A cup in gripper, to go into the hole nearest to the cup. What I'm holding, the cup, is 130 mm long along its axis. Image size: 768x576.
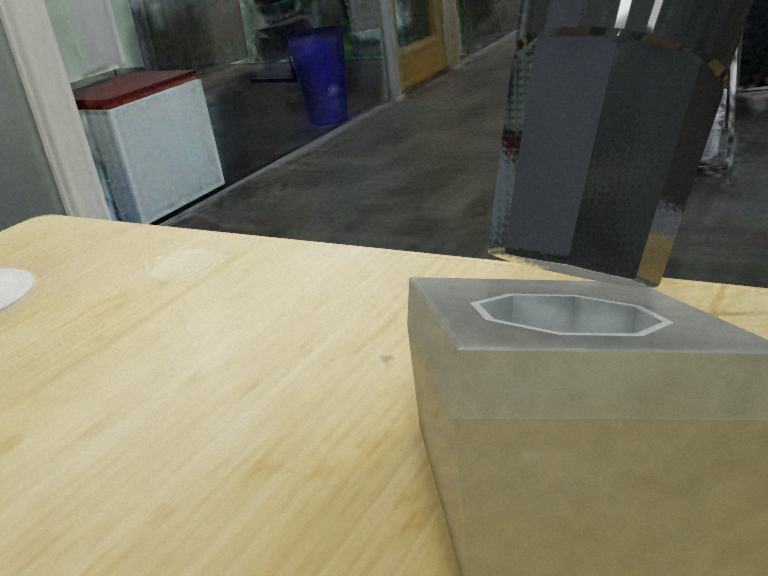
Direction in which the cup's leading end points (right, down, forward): [-0.22, 0.98, 0.01]
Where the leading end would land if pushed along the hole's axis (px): (566, 312)
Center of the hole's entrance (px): (568, 312)

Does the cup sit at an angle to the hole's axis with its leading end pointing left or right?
Left

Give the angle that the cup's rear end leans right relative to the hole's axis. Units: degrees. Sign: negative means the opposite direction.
7.7
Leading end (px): (570, 271)

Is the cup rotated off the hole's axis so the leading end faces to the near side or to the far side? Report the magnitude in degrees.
Near side, 12.2 degrees

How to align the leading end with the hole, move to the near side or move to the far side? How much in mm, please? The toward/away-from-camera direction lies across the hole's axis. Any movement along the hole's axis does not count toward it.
Near side, 0.3 mm

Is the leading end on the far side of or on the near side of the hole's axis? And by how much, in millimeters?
Far side, 0.3 mm
